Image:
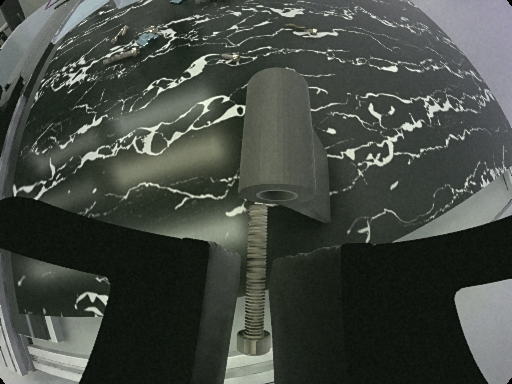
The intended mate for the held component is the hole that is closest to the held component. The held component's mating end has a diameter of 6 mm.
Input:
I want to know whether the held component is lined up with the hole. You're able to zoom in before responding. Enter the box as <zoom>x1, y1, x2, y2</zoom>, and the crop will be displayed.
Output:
<zoom>170, 140, 340, 310</zoom>
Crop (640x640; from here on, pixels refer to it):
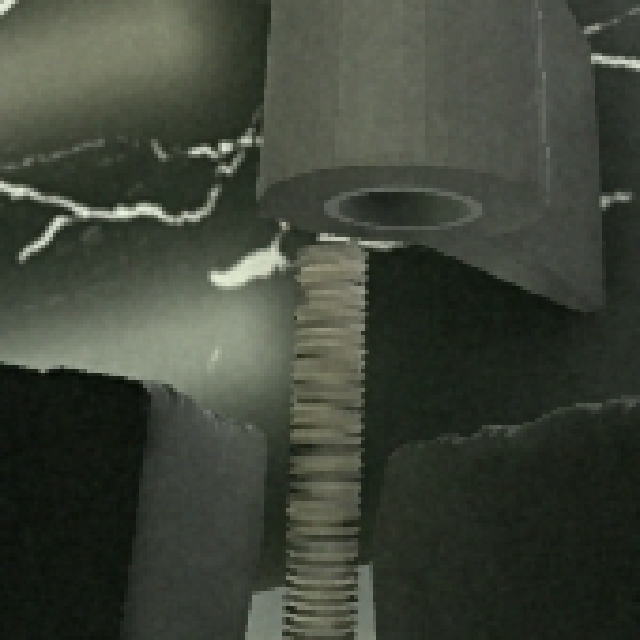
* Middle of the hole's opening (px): (402, 210)
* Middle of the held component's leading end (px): (332, 247)
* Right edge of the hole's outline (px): (470, 212)
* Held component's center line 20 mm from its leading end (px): (324, 490)
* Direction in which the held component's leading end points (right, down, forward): [0.03, -0.95, 0.31]
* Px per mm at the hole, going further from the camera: 3.1
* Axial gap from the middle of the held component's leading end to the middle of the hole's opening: 4.1 mm
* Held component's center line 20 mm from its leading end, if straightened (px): (320, 489)
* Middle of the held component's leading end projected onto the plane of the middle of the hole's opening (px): (334, 200)

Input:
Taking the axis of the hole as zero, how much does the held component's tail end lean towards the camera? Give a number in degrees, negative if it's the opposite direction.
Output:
2

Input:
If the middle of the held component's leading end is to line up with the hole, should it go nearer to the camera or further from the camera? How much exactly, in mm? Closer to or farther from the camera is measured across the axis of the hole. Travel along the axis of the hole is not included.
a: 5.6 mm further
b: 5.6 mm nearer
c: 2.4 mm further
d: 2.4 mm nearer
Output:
c

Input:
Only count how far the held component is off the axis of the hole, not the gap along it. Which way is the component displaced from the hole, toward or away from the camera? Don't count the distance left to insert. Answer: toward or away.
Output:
toward

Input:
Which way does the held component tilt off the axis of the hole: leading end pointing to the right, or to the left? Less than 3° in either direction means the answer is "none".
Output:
none
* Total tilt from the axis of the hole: 2°
